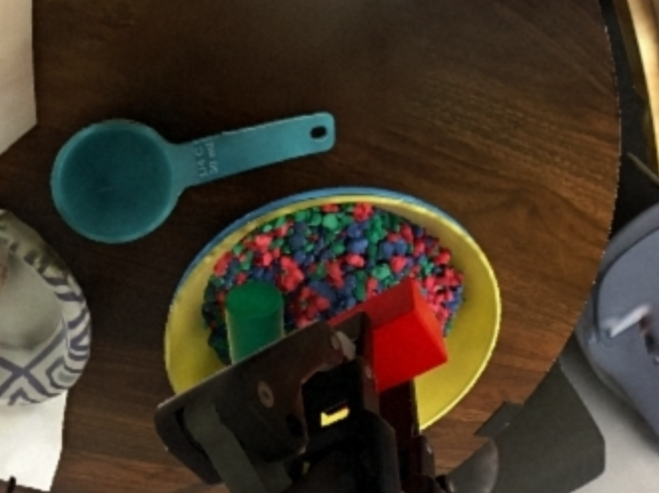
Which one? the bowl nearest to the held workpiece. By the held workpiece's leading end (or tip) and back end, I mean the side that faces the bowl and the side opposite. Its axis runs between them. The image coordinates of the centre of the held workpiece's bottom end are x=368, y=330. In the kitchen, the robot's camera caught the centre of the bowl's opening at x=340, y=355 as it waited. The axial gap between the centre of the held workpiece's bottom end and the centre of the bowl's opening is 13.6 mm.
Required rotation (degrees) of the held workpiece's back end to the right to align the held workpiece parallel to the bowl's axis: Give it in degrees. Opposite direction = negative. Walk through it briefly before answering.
Leading end at x=368, y=330
10 mm back along its center line: x=368, y=343
If it were straight, that would be at x=373, y=345
The difference has a component of 4.5 px to the left
At about 2.29 px/mm, that's 4.5 / 2.29 = 2.0 mm
Its back end leans asin(2.0 / 10) = 12° that way, so its leading end points to the right
Answer: 12
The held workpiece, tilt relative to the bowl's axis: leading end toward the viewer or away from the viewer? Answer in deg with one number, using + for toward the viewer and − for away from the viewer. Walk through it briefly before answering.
Leading end at x=368, y=330
10 mm back along its center line: x=368, y=343
If it were straight, that would be at x=373, y=345
The difference has a component of 3.0 px toward the viewer
At about 1.63 px/mm, that's 3.0 / 1.63 = 1.8 mm
Its back end leans asin(1.8 / 10) = 10° that way, so its leading end points away from the viewer
Answer: -10
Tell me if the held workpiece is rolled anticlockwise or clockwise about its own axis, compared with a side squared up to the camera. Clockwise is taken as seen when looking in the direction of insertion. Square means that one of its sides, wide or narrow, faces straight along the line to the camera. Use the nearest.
Anticlockwise
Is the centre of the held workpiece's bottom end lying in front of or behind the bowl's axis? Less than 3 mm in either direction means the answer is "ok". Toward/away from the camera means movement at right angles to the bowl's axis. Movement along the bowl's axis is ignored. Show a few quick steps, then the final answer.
Leading end at x=368, y=330, bowl at x=340, y=355
Gap along the axis ≈ 13.6 mm
Pushed straight in, it lands at x=362, y=312
Its miss has a component of 35.7 px toward the viewer
Scale that way ≈ 1.5 px/mm
Offset = 35.7 / 1.5 = 23.8 mm
Answer: In front
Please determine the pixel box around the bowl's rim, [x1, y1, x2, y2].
[170, 203, 494, 453]
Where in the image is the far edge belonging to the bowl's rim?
x=370, y=445
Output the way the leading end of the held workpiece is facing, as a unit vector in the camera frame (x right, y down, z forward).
[0.05, -0.56, 0.83]
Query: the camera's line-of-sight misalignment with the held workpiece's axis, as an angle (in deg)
33°
